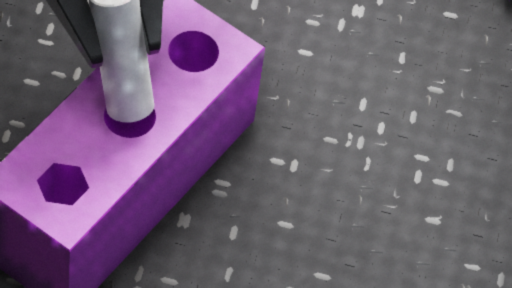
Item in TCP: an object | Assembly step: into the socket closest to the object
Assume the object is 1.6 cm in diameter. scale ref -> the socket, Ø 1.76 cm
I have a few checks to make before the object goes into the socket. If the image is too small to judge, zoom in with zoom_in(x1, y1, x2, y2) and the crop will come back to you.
zoom_in(40, 0, 280, 240)
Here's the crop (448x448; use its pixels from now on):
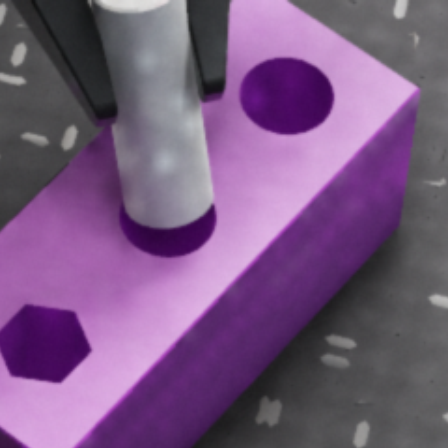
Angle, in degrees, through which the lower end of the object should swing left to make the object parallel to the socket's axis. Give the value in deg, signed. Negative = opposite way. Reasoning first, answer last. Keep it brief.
Lower end at (169, 201)
30 mm back along its center line: (149, 69)
If it were straight, that would be at (175, 105)
The difference has a component of 28.6 px left
At about 5.76 px/mm, that's 28.6 / 5.76 = 5.0 mm
Its back end leans asin(5.0 / 30) = 10° that way, so its lower end points right
So: 10
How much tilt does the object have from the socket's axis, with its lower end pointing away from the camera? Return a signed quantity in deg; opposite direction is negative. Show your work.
If it were straight, the object would be seen about 34° from end-on
It's seen about 51° from end-on
Its back end leans 51 - 34 = 17° farther from the camera, so its lower end points closer to the camera
So: -17
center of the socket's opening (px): (167, 216)
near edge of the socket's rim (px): (165, 257)
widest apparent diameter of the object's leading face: 89 px
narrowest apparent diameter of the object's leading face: 56 px
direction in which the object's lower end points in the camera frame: [0.08, 0.76, 0.65]
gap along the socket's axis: 4.6 mm
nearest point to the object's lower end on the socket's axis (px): (168, 202)
